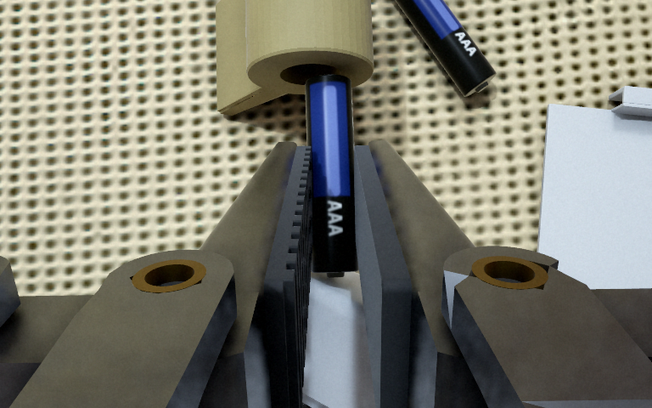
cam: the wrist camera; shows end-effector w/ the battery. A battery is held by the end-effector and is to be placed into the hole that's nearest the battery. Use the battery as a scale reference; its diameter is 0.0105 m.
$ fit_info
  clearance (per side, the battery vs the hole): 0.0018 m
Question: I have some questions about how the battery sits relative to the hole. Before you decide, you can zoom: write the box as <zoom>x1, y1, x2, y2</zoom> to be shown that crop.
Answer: <zoom>180, 0, 430, 250</zoom>
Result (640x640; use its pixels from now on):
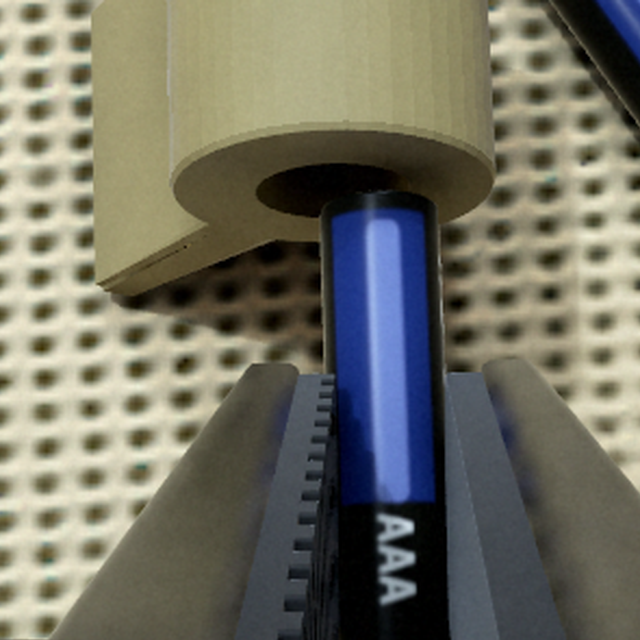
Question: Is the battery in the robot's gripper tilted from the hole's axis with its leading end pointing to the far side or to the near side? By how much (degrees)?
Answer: 1° to the far side
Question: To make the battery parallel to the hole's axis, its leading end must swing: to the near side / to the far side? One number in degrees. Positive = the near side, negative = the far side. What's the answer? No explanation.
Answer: 1
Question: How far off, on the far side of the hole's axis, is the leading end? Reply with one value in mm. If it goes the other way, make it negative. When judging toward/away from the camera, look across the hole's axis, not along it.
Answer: -2.0
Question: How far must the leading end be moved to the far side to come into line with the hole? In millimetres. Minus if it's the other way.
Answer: 2.0
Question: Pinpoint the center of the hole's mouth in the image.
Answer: (333, 192)
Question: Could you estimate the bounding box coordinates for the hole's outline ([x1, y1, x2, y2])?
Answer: [254, 163, 412, 218]
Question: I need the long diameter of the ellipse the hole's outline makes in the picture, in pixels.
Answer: 157
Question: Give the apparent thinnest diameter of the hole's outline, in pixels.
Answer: 55
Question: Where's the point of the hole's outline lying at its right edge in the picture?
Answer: (412, 189)
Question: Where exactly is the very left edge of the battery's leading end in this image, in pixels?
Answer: (319, 208)
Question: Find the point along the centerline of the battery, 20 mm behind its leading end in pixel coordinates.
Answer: (387, 428)
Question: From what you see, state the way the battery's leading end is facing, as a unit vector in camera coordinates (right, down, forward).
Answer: [-0.04, -0.99, 0.12]
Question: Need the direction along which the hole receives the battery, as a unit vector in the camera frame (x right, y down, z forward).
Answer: [-0.03, -0.99, 0.10]
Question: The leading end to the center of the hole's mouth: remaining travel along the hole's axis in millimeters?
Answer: 2.1 mm
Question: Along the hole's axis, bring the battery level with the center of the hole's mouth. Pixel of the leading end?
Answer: (377, 182)
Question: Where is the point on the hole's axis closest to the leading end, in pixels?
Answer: (334, 215)
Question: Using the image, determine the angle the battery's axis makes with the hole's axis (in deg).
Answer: 1
